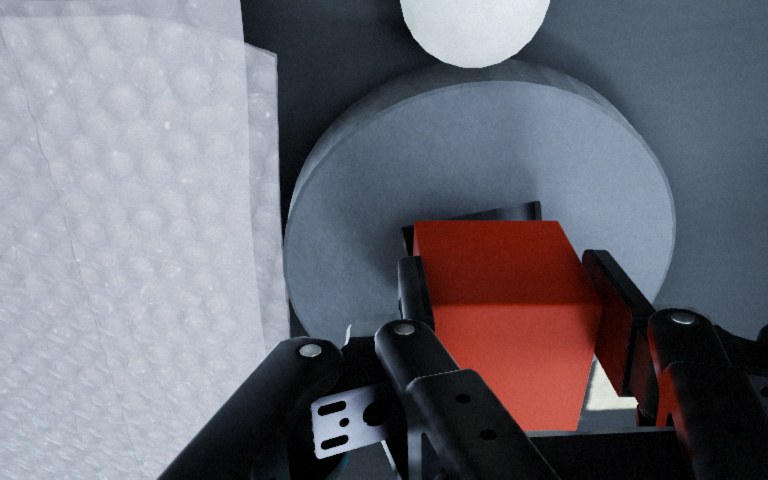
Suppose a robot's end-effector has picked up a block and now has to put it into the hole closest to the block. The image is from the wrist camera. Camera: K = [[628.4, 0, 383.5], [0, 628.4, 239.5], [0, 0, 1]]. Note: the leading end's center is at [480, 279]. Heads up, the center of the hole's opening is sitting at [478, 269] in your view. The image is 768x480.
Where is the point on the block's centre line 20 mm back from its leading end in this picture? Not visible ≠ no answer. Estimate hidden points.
[491, 318]
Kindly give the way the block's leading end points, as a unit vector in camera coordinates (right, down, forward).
[-0.03, -0.50, 0.86]
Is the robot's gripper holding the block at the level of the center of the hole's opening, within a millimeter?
no
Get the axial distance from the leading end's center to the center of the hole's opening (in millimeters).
12
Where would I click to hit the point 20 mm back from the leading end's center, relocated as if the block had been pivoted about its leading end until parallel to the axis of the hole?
[490, 321]
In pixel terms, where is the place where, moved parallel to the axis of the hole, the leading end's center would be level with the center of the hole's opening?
[474, 258]
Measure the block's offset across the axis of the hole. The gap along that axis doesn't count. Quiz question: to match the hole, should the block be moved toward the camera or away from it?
Away from it
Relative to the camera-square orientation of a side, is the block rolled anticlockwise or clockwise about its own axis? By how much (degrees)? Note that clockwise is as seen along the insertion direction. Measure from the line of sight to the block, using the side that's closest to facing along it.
18.2° clockwise
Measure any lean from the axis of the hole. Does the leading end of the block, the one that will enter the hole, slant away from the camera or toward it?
away
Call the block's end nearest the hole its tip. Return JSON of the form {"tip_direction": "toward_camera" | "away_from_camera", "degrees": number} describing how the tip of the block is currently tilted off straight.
{"tip_direction": "away_from_camera", "degrees": 3.7}
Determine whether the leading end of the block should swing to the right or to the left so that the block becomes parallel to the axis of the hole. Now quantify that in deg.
1.1° right
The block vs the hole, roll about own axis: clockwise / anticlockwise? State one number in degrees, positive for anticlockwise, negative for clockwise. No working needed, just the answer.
-13.1
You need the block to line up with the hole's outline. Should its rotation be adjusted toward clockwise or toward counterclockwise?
It should be adjusted toward counterclockwise.
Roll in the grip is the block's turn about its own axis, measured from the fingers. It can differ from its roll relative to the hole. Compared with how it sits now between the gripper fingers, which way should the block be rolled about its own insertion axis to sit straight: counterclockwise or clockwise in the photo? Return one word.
counterclockwise
